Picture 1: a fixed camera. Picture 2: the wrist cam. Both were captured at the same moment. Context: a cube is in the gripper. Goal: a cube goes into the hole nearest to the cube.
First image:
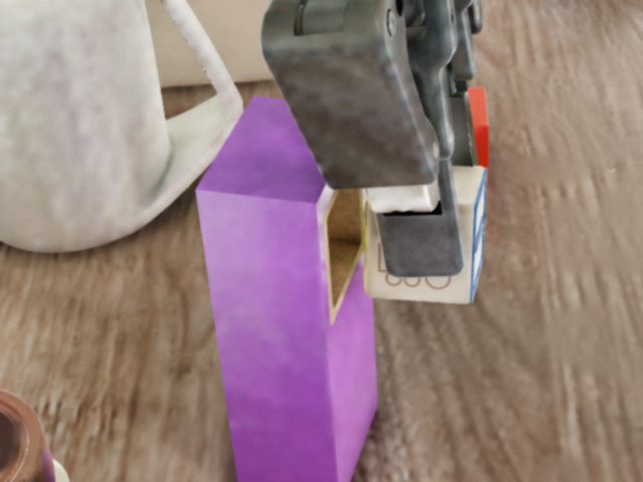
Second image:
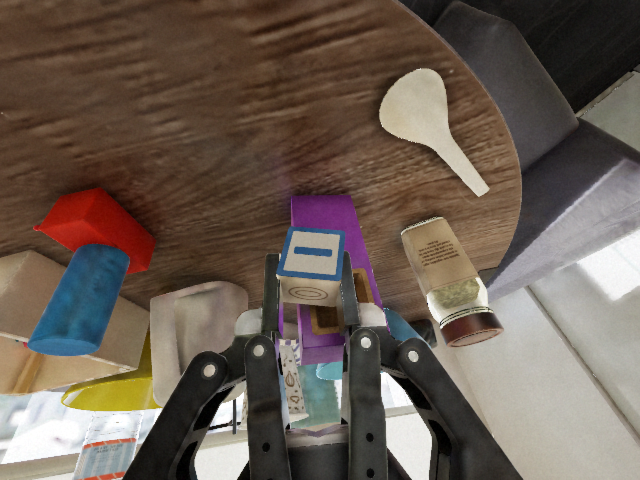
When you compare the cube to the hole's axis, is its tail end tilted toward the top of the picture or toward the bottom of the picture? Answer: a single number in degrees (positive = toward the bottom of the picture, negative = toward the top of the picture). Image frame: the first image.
-2
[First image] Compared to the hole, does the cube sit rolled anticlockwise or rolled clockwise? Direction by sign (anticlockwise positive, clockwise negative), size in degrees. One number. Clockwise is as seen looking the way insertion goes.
-14
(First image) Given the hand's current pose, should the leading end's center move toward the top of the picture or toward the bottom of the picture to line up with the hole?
Down
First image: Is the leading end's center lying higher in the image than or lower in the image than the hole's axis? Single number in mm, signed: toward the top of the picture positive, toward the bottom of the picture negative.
2
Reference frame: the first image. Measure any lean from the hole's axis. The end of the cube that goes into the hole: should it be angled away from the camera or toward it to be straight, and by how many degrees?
Away from the camera, 3°
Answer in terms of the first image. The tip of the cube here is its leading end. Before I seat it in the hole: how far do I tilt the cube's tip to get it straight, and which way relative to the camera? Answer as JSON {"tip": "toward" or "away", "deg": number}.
{"tip": "away", "deg": 3}
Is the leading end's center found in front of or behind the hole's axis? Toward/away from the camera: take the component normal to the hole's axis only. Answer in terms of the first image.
Behind
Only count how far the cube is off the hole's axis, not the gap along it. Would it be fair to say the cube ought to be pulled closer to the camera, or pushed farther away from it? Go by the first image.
pulled
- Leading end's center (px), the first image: (373, 228)
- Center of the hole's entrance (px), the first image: (345, 231)
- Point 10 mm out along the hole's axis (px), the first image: (380, 235)
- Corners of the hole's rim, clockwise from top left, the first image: (356, 152), (361, 244), (333, 311), (326, 216)
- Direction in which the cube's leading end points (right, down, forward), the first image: [-0.98, -0.08, 0.20]
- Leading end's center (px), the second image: (312, 281)
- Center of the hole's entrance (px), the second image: (341, 298)
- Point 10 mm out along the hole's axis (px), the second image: (344, 289)
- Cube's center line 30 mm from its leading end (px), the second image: (312, 250)
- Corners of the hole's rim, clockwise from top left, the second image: (311, 275), (361, 272), (374, 323), (317, 328)
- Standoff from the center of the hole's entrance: 3 mm
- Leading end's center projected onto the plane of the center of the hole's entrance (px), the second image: (312, 284)
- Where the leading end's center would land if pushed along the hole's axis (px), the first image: (361, 226)
